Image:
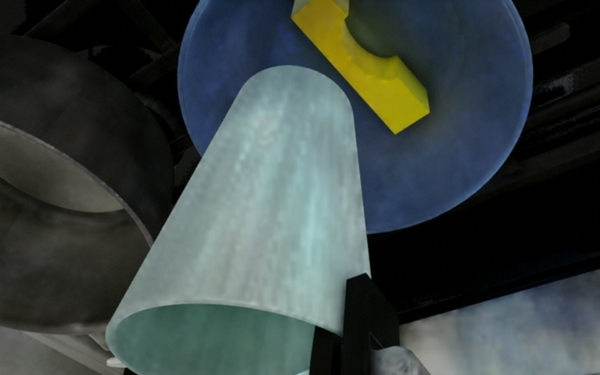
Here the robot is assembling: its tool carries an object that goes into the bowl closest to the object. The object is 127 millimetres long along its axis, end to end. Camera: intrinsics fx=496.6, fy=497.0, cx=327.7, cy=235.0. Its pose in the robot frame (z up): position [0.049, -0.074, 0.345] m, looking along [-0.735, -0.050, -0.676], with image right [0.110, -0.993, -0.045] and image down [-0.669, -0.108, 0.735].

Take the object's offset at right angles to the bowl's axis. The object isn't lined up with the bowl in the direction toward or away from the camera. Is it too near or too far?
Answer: Too near
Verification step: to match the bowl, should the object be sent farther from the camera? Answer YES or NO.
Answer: YES
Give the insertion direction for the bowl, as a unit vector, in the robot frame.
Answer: [0.00, 0.00, -1.00]
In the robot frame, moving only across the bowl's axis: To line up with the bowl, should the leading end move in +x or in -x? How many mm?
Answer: -x, 1.1 mm
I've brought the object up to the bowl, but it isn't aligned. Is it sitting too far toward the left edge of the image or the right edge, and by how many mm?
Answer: The left edge, 27.0 mm
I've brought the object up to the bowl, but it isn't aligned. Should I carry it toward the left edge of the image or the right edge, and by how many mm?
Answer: The right edge, 27.0 mm
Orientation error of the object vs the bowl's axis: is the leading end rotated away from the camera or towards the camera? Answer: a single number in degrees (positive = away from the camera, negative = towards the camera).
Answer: -6
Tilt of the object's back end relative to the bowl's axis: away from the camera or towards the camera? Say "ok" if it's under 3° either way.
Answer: away
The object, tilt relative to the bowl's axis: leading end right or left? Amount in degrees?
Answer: right, 2°
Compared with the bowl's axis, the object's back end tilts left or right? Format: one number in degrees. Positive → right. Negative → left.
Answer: -2
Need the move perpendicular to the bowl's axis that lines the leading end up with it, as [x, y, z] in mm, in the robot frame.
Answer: [-1.1, -27.0, 0.0]
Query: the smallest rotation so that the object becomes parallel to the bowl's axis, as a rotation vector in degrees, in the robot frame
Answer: [2, 6, 0]
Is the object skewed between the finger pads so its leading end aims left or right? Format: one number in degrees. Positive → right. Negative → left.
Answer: +8
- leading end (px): (295, 113)
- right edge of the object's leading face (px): (351, 119)
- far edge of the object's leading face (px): (294, 153)
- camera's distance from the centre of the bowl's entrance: 25.0 cm
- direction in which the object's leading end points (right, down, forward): [0.09, -0.80, 0.59]
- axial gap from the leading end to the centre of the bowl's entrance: 3.8 mm
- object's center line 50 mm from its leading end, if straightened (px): (284, 182)
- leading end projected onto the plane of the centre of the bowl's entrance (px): (296, 108)
